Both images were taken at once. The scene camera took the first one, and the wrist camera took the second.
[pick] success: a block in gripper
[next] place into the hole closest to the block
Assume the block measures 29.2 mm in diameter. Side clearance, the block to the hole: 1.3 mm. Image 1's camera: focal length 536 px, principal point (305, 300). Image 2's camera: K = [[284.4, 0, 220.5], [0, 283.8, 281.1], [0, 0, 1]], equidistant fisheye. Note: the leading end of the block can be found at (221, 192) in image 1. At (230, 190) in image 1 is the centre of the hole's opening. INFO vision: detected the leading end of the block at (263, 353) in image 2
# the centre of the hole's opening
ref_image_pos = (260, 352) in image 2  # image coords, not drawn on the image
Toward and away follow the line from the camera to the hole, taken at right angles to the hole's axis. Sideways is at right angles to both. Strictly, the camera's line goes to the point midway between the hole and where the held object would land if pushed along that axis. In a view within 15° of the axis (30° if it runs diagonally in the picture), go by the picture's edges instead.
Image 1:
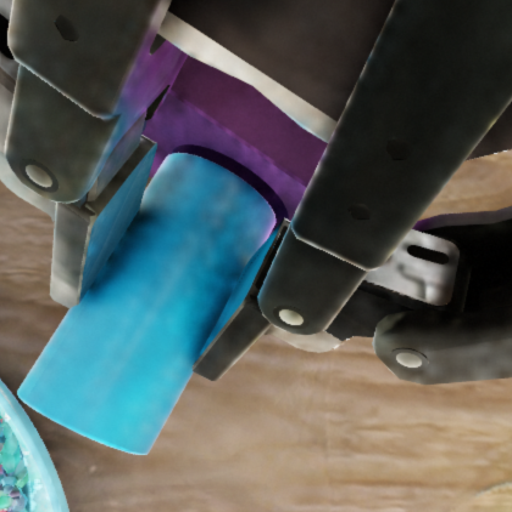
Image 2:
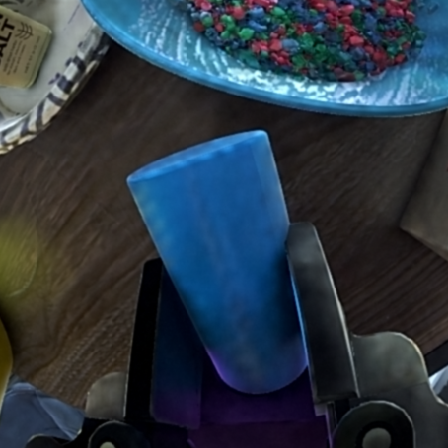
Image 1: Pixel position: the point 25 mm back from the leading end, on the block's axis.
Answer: (168, 282)
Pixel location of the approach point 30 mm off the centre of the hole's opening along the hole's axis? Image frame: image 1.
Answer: (165, 295)
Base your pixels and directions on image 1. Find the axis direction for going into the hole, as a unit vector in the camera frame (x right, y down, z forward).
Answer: [0.45, -0.85, 0.29]
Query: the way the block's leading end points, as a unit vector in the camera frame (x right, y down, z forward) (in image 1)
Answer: [0.44, -0.86, 0.24]
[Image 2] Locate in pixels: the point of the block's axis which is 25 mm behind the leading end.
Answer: (242, 289)
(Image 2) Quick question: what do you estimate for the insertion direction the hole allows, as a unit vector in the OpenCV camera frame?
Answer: [0.29, 0.78, 0.56]
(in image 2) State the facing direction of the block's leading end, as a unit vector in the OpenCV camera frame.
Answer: [0.30, 0.80, 0.52]
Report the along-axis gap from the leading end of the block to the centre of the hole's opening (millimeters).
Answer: 2
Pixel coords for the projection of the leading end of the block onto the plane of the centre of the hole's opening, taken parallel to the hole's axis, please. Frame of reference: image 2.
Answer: (264, 358)
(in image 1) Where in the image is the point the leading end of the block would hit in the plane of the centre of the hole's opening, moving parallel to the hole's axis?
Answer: (226, 184)
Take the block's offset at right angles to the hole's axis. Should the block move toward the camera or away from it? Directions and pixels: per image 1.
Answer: away
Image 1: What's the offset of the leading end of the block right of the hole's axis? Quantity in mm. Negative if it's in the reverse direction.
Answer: -1
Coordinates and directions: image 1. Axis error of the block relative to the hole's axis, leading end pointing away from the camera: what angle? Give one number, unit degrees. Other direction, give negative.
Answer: -3
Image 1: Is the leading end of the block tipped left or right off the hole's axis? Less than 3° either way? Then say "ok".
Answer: ok
